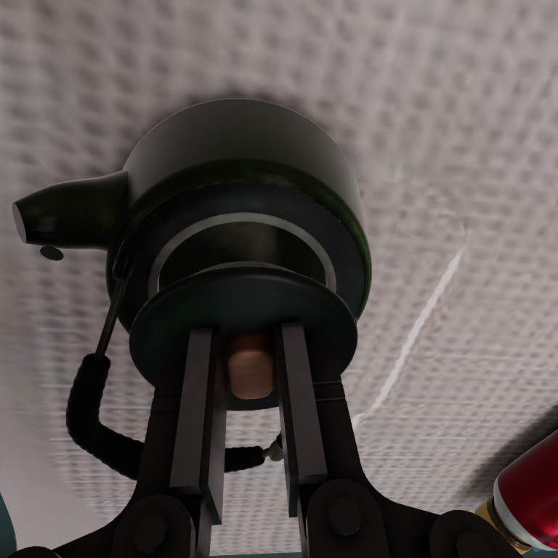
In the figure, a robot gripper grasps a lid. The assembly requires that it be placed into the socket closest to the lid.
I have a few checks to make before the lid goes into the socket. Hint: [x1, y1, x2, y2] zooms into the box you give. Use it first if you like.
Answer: [130, 160, 410, 440]
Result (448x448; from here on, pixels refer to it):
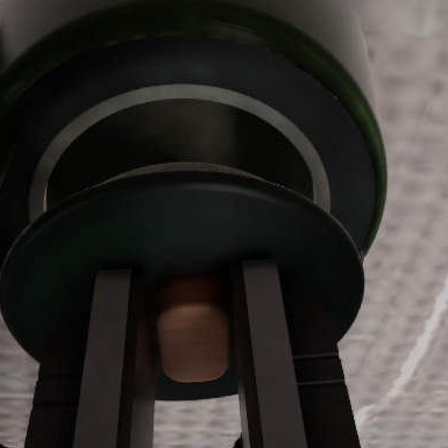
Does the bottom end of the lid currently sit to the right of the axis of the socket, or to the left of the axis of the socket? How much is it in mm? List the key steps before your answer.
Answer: Leading end at (185, 254), socket at (183, 220)
Gap along the axis ≈ 10.5 mm
Pushed straight in, it lands at (183, 219)
Its miss has a component of 1.0 px to the right
Scale that way ≈ 5.05 px/mm
Offset = 1.0 / 5.05 = 0.2 mm
Answer: 0.2 mm right
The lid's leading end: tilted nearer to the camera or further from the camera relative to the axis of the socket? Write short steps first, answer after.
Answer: Leading end at (185, 254)
20 mm back along its center line: (187, 347)
If it were straight, that would be at (188, 336)
The difference has a component of 12.3 px further from the camera
At about 4.2 px/mm, that's 12.3 / 4.2 = 2.9 mm
Its rear end leans asin(2.9 / 20) = 8° that way, so its leading end points nearer to the camera
Answer: nearer
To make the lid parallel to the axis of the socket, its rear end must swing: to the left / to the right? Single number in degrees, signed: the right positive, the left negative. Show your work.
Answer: Leading end at (185, 254)
20 mm back along its center line: (187, 347)
If it were straight, that would be at (188, 336)
The difference has a component of 1.4 px to the left
At about 6.21 px/mm, that's 1.4 / 6.21 = 0.2 mm
Its rear end leans asin(0.2 / 20) = 1° that way, so its leading end points to the right
Answer: 1
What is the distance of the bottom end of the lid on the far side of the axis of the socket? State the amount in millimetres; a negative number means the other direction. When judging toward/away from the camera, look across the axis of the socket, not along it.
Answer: -0.2
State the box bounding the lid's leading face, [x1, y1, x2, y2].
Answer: [54, 158, 311, 327]
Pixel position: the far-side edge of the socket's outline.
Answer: (186, 316)
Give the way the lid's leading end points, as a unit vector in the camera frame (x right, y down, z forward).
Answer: [-0.08, -0.69, 0.72]
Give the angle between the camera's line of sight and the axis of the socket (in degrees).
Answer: 38
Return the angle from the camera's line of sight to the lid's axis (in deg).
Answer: 49
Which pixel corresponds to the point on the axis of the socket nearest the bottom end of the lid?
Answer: (184, 255)
